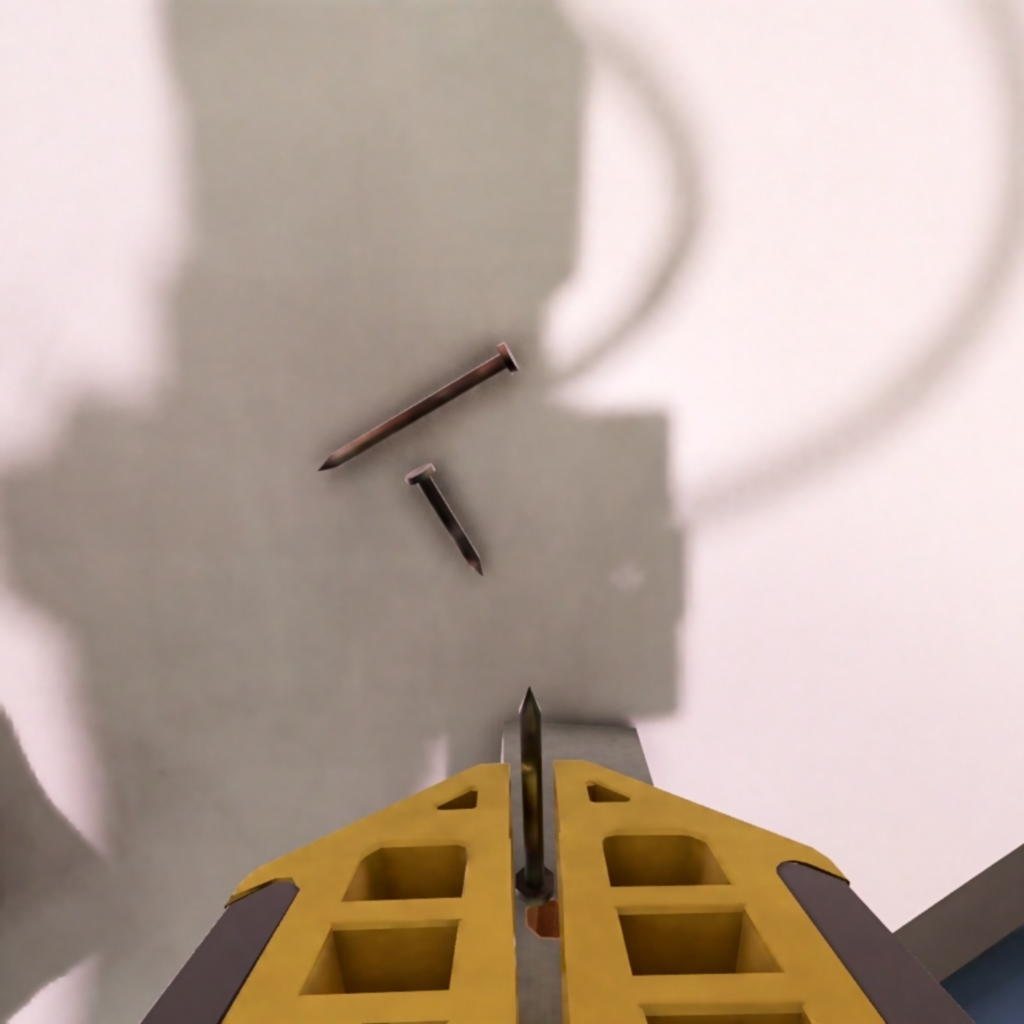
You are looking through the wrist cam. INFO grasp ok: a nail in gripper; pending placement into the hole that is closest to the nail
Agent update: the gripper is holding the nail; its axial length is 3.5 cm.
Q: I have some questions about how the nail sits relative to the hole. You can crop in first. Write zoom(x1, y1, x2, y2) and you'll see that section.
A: zoom(350, 714, 660, 1024)
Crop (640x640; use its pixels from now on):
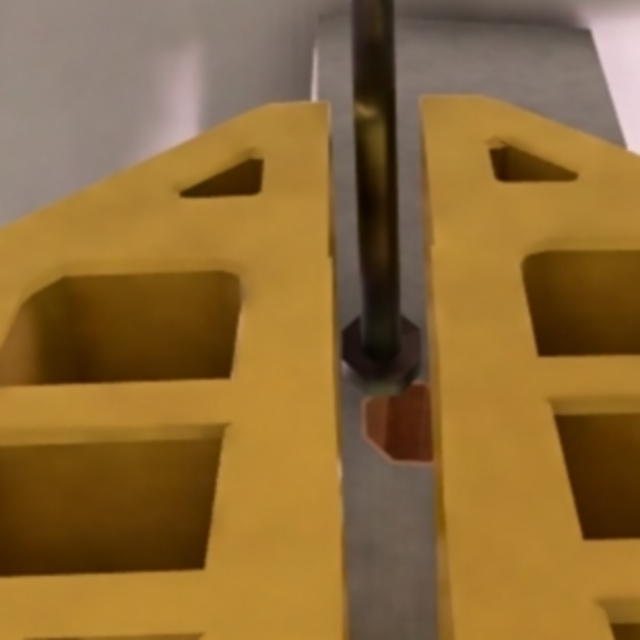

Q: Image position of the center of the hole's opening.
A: (409, 421)

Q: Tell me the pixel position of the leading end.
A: (381, 359)

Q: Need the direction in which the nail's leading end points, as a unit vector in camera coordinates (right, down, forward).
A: [0.03, 0.94, 0.35]

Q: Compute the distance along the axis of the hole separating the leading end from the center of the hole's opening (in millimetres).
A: 7.3 mm

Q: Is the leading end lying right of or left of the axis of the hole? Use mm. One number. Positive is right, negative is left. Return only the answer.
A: -2.4

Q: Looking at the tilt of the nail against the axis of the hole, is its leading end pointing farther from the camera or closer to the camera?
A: Farther

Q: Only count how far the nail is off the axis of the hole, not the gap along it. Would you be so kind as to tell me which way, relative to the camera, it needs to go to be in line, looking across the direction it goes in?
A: Away from the camera

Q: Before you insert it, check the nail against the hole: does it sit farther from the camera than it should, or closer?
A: Closer

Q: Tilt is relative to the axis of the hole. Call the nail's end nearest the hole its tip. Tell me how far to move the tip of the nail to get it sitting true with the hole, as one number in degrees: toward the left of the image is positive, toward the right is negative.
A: 4.8°

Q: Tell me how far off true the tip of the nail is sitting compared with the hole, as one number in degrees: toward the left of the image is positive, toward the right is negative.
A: -4.8°
